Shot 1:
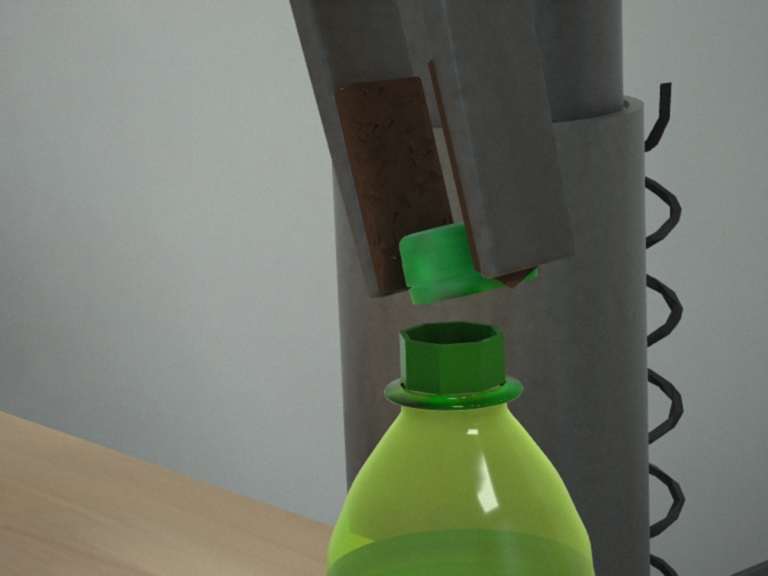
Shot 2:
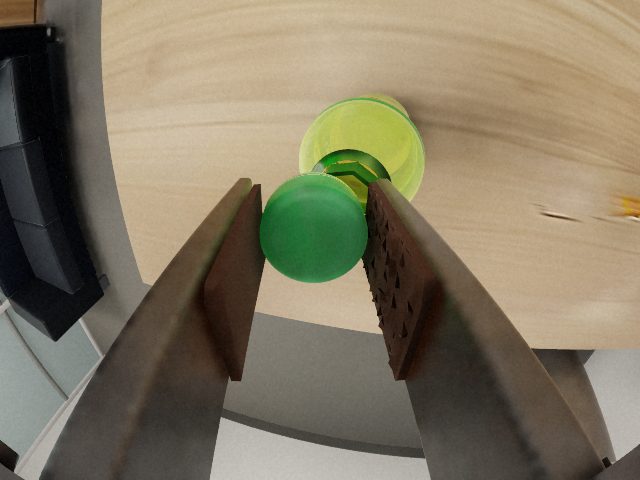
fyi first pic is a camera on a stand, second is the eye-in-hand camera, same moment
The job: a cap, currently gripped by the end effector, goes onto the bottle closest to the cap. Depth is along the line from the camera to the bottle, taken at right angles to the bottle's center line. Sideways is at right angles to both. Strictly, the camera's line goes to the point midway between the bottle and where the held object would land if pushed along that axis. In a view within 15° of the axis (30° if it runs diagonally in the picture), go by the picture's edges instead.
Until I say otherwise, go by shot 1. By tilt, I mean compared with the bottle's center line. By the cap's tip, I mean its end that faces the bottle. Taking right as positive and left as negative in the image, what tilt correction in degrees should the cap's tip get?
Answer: -11°

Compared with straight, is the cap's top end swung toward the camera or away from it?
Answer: The top end is swung away from the camera.

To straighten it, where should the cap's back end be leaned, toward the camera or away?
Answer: It should be leaned toward the camera.

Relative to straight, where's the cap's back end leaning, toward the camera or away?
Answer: It's leaning away from the camera.

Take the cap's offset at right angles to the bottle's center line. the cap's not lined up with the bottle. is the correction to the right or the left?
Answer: to the left

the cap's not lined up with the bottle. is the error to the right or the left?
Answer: to the right

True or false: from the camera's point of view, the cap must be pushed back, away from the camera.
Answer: True

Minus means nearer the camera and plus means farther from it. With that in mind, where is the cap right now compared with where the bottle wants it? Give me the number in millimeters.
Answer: -5.2 mm

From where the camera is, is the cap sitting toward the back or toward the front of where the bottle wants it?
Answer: front
